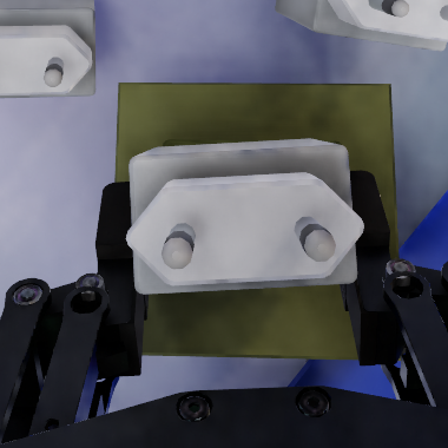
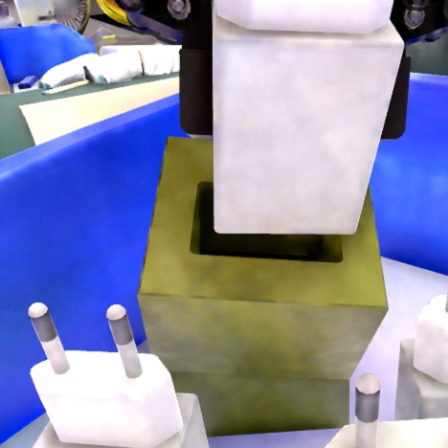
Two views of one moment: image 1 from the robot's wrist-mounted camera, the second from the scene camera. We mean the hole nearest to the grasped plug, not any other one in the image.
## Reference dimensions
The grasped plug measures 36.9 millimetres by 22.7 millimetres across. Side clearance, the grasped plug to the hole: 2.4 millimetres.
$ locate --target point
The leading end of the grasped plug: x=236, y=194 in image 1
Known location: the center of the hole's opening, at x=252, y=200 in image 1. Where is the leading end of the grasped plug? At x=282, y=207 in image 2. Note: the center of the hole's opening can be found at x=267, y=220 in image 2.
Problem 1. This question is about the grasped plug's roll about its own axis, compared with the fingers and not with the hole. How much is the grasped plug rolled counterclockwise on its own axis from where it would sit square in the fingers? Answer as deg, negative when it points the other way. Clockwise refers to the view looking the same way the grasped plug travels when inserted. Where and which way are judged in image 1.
0
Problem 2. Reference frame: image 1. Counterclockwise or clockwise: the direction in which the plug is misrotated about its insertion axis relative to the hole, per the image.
counterclockwise
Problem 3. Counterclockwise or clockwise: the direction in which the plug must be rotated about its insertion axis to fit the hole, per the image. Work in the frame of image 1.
clockwise
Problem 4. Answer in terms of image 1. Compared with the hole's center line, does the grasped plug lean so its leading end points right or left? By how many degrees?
left, 1 degree
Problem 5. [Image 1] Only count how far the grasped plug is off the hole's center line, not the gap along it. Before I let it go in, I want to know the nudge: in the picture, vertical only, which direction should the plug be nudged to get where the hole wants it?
Down
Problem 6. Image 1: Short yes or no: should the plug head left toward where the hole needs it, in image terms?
No
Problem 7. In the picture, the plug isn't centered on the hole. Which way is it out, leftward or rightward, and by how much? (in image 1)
Leftward, 4 mm
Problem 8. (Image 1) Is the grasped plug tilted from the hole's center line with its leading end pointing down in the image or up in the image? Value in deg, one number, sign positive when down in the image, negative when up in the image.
-9
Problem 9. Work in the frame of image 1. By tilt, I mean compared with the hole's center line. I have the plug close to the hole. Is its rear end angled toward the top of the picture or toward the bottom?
Bottom
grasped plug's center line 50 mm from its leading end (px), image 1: x=242, y=220
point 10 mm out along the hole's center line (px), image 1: x=252, y=198
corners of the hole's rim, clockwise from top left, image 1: x=162, y=139, x=343, y=140, x=346, y=265, x=159, y=262
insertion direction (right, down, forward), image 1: [0.05, 0.27, 0.96]
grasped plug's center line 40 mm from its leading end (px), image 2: x=299, y=61
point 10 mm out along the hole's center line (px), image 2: x=270, y=195
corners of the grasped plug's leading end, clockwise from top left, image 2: x=214, y=181, x=341, y=183, x=356, y=235, x=214, y=235
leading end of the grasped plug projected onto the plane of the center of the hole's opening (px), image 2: x=279, y=223
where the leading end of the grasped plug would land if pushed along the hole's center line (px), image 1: x=236, y=196
